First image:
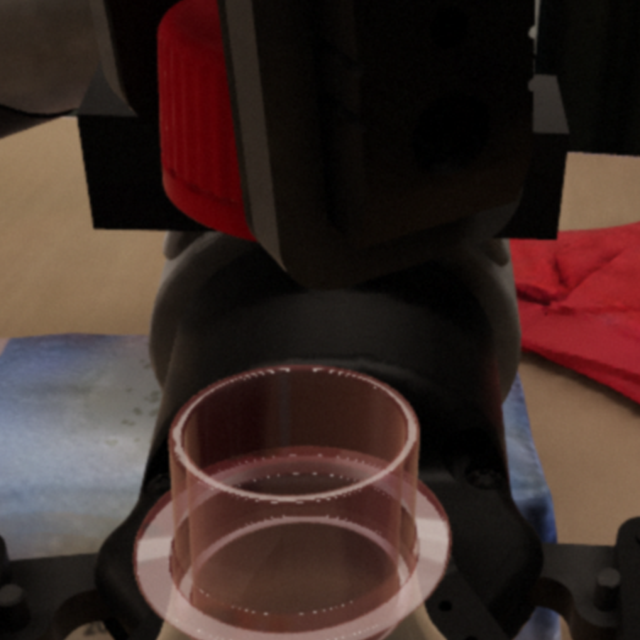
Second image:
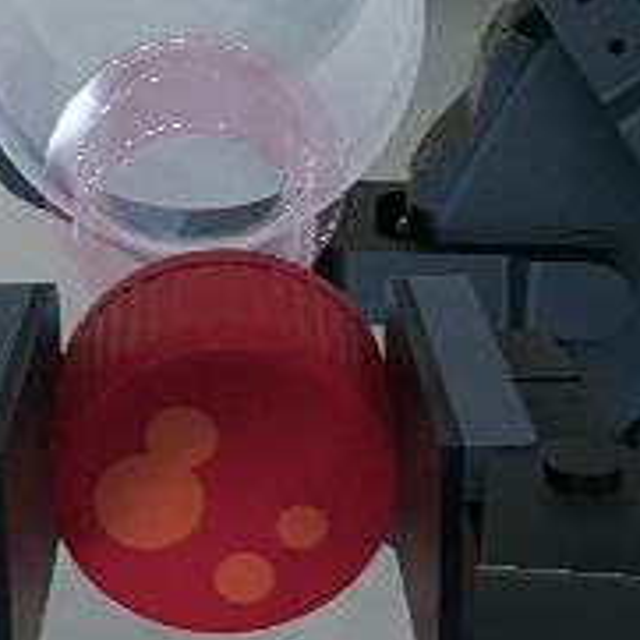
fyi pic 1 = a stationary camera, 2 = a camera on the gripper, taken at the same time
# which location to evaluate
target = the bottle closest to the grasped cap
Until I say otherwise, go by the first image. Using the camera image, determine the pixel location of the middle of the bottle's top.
(297, 426)
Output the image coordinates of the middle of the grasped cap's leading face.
(327, 180)
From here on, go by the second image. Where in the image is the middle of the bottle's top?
(194, 236)
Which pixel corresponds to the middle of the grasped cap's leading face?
(222, 397)
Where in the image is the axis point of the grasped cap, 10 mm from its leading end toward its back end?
(224, 456)
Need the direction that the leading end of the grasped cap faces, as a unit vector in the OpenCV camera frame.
[0.00, -0.34, 0.94]
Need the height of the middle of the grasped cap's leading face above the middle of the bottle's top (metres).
0.026
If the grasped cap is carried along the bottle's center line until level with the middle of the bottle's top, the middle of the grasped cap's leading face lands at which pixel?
(213, 274)
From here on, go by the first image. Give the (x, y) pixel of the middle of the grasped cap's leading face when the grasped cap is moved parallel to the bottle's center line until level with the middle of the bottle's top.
(328, 406)
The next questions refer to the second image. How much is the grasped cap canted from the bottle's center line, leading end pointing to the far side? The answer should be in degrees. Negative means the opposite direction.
0
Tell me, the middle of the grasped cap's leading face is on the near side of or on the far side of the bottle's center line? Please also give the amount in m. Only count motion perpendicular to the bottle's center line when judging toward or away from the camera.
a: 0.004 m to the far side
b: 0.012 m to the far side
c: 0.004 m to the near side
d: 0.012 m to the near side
a
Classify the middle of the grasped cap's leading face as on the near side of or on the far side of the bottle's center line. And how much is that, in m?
0.004 m to the far side
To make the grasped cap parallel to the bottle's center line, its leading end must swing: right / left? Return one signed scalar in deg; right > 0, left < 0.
-1
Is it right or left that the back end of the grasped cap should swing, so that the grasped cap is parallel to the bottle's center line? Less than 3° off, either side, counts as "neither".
neither
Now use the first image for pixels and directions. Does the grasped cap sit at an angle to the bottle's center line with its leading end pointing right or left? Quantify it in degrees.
1° left
